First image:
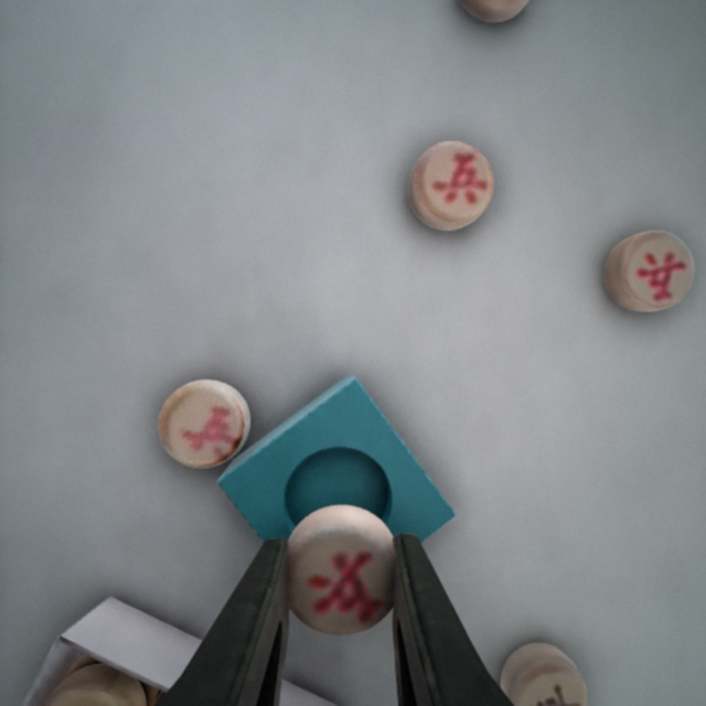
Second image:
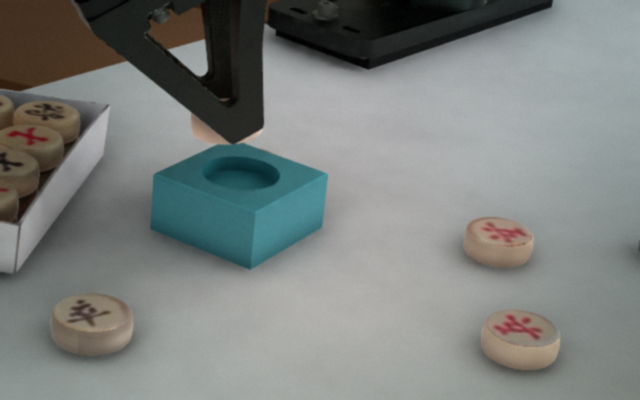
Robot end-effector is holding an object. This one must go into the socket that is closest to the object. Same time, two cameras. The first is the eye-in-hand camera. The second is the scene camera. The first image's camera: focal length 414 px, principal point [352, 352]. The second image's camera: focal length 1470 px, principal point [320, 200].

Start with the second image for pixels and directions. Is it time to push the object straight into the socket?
Not yet. Tilt the object's rear end 6° right and 3° towards the camera, pivoting on its leading end. Move the object 6.2 mm right and 2.3 mm away from the camera. Then push it straight in.
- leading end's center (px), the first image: [341, 555]
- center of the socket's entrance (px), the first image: [338, 501]
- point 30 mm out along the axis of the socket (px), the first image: [345, 555]
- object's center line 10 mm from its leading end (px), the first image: [340, 582]
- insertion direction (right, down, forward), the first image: [-0.08, -0.01, 1.00]
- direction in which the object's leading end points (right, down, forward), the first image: [-0.01, -0.10, 0.99]
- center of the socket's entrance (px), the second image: [240, 172]
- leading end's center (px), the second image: [227, 133]
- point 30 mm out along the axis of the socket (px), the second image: [247, 99]
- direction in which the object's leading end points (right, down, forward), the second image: [0.01, 0.92, 0.39]
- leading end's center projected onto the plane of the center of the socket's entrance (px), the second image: [224, 173]
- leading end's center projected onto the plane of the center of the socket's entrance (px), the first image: [338, 525]
